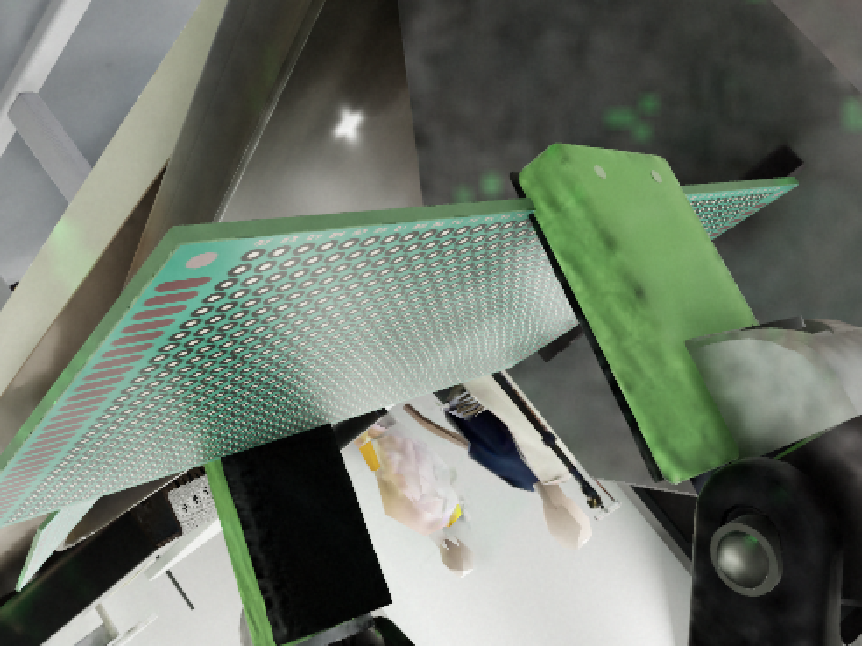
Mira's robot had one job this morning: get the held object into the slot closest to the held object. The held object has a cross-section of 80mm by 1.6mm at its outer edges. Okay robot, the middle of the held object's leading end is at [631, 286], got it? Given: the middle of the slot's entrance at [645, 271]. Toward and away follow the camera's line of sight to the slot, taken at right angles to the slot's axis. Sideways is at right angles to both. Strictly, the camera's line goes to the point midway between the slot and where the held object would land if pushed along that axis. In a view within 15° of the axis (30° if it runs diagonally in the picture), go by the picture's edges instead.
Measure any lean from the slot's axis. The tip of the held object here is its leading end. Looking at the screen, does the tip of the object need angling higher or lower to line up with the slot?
Higher
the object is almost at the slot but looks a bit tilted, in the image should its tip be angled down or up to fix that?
its tip should be angled up.
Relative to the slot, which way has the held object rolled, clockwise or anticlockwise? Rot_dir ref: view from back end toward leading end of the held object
clockwise
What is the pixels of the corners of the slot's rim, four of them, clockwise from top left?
[531, 344], [784, 141], [807, 166], [546, 363]
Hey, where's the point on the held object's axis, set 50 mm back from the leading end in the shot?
[473, 324]
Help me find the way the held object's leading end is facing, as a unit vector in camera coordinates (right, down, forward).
[0.69, -0.07, 0.72]
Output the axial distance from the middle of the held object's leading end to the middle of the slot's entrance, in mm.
6.4 mm
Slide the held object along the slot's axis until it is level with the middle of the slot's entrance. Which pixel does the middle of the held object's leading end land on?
[646, 273]
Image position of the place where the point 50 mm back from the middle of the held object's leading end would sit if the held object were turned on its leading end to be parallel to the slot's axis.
[487, 410]
